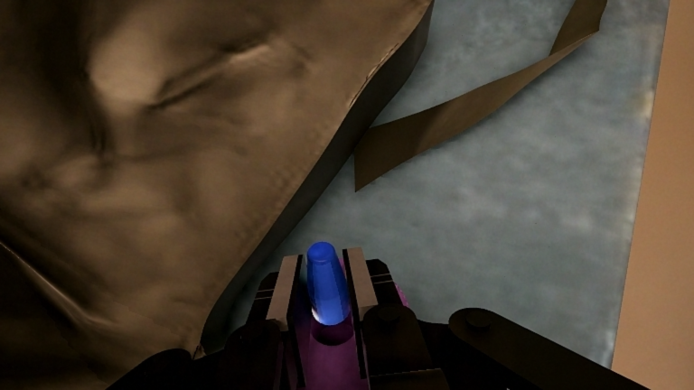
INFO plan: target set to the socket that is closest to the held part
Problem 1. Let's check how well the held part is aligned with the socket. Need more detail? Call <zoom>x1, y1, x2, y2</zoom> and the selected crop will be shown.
<zoom>250, 230, 410, 390</zoom>
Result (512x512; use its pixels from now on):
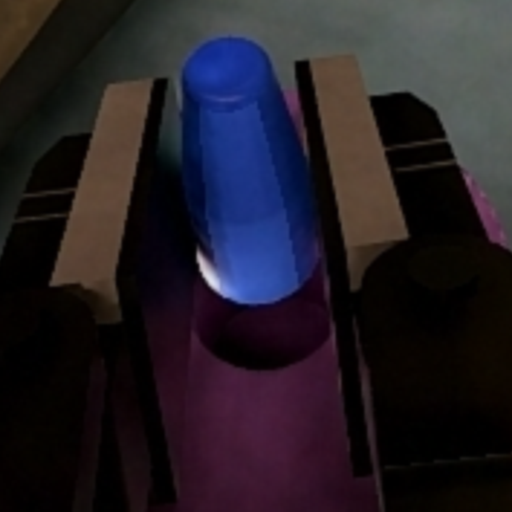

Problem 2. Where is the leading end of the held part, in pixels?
(259, 247)

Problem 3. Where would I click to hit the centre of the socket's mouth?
(266, 289)

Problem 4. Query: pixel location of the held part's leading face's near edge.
(270, 305)

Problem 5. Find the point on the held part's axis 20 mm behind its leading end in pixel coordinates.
(240, 148)

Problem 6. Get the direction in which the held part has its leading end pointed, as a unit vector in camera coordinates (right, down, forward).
[0.07, 0.75, 0.66]

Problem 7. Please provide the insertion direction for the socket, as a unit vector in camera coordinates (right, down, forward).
[0.07, 0.74, 0.67]

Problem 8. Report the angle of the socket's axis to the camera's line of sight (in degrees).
28

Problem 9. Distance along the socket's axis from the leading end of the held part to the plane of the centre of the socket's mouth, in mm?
3 mm

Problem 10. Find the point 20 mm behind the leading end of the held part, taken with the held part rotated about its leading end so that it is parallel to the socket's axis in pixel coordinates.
(240, 149)

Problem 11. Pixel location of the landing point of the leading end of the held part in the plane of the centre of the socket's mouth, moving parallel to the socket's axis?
(261, 259)

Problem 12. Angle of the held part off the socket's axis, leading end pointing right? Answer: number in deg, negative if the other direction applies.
0

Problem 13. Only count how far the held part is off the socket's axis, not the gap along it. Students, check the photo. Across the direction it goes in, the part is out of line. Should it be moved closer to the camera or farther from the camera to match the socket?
Closer
